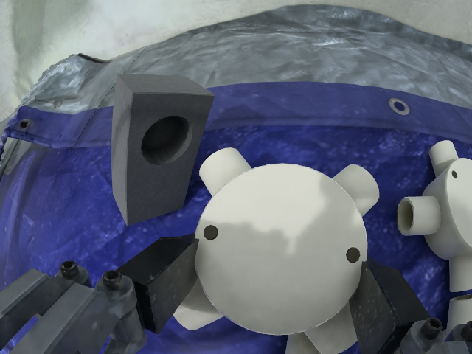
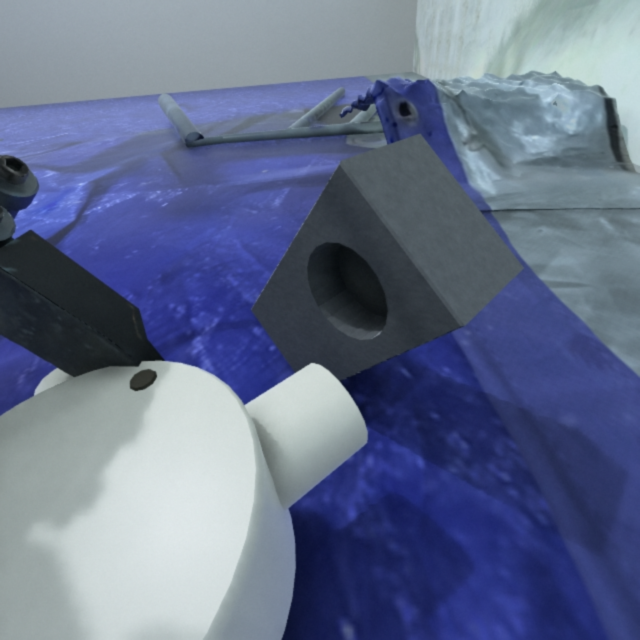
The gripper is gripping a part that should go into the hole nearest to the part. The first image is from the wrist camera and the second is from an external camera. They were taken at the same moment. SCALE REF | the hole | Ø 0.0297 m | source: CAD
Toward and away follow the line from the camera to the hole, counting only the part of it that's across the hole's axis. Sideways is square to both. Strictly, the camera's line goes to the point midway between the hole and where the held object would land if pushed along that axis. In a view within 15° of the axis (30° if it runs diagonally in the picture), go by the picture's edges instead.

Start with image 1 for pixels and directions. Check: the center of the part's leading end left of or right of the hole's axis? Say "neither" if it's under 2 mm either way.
Right
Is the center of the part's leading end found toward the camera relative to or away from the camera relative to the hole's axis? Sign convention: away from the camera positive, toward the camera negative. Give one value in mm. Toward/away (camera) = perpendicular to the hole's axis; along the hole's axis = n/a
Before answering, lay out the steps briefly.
Image 1: leading end at (219, 163), hole at (167, 141)
Image 2: leading end at (336, 402), hole at (343, 293)
Let g be the gap along the axis, d the offset away from image 1's camera, and s the offset to the right in image 1
s ≈ 11.8 mm
In image 1 it looks 26.7 mm out along the axis: 0.67 g + 0.74 d - 0.06 s = 26.7
In image 2 it looks 22.9 mm across the axis (down is positive): 0.79 d + 0.61 s = 22.9
Solving: g = 19.0 mm, d = 19.9 mm
Answer: 19.9
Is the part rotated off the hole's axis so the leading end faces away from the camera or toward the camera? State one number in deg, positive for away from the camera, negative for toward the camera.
-4
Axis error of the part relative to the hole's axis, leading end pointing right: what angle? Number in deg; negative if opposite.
9
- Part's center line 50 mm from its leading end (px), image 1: (273, 242)
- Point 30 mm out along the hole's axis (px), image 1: (198, 177)
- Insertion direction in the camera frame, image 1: [-0.63, -0.62, 0.47]
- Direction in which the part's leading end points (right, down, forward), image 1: [-0.53, -0.74, 0.42]
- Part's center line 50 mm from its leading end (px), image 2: (146, 539)
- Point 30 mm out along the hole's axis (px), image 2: (257, 348)
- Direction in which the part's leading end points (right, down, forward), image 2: [0.80, -0.47, 0.38]
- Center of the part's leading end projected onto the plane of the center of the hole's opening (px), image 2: (381, 363)
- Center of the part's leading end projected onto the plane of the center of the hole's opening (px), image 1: (200, 145)
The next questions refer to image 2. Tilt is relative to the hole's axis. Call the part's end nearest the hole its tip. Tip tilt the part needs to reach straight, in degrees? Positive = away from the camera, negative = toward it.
+9°
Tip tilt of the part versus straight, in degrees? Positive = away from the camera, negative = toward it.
-9°
